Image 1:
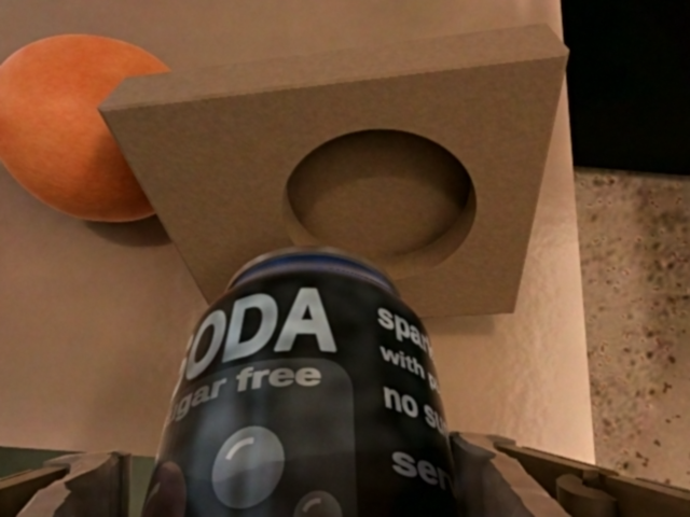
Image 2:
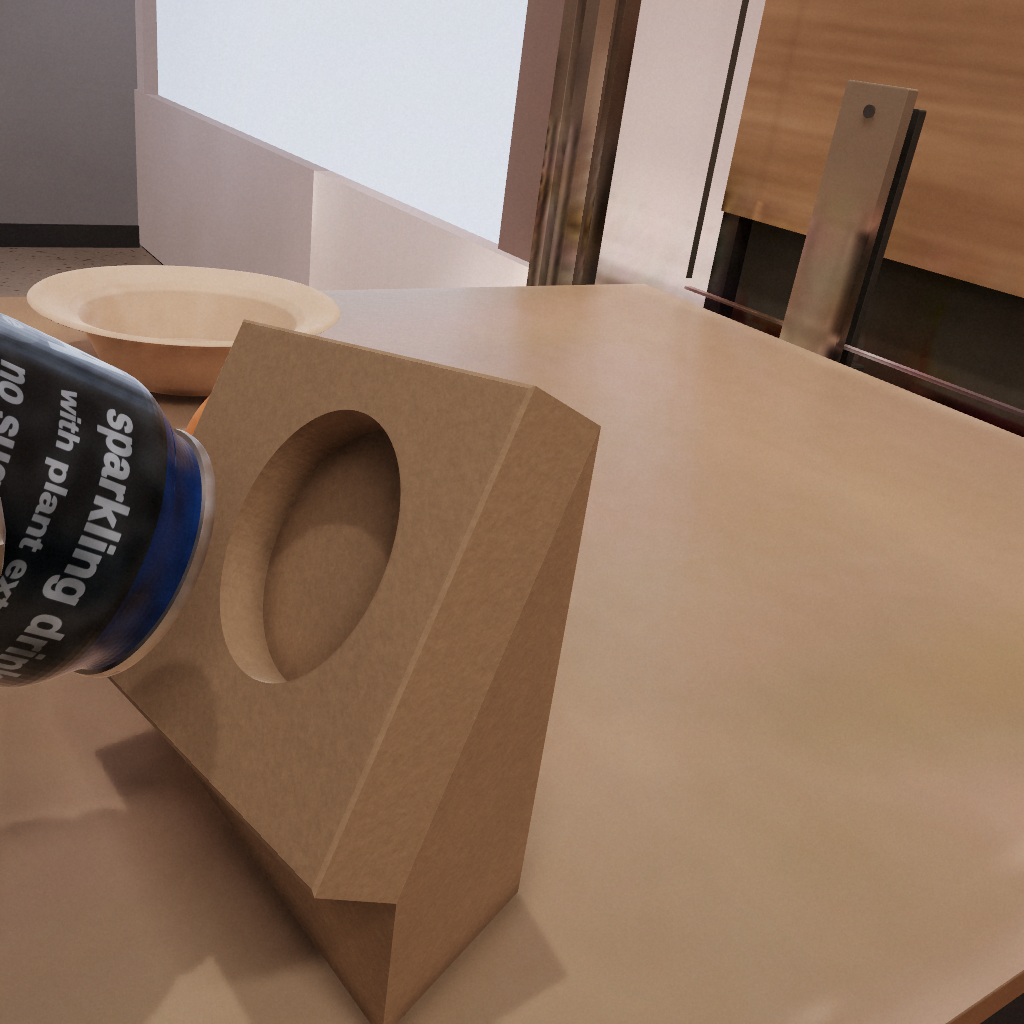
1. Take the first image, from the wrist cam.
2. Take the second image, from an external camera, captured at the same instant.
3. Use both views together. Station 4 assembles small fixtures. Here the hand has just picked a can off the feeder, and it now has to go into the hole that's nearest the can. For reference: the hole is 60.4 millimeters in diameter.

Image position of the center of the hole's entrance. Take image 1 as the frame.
(377, 216)
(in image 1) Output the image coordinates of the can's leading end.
(314, 310)
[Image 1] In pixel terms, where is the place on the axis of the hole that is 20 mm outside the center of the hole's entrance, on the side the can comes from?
(378, 262)
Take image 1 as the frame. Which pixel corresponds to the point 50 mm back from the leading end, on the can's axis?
(306, 480)
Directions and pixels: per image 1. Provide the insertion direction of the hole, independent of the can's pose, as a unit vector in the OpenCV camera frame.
[0.04, -0.71, 0.70]
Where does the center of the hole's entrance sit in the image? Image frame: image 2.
(303, 541)
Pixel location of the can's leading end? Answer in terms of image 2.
(135, 551)
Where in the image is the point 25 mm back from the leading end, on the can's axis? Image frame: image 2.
(21, 511)
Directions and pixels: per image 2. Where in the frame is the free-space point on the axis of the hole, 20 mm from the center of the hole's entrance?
(222, 512)
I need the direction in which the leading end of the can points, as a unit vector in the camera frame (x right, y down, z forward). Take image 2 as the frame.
[0.60, 0.33, 0.73]
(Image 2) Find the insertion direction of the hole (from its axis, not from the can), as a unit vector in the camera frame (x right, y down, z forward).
[0.66, 0.32, 0.68]
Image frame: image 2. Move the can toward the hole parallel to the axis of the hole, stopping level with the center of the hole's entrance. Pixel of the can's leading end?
(230, 581)
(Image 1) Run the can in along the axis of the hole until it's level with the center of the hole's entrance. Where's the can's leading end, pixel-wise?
(320, 256)
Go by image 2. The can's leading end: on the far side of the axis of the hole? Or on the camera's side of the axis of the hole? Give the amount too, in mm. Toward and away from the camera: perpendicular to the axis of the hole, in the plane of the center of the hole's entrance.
far side, 22.8 mm
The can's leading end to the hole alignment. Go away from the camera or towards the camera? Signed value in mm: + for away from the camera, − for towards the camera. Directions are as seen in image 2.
-22.8
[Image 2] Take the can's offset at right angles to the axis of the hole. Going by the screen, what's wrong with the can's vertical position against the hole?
It's low
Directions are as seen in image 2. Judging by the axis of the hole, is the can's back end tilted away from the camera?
no
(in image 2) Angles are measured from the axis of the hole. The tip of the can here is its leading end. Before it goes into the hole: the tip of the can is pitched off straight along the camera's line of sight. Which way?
Away from the lens
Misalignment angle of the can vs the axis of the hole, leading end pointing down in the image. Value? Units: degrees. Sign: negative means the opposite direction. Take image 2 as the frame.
2
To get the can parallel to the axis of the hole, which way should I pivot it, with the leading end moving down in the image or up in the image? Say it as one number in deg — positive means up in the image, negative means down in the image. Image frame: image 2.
2
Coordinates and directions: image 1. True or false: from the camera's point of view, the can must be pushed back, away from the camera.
False
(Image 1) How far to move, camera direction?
19.3 mm toward the camera.
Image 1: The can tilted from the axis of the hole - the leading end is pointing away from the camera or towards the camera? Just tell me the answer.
away
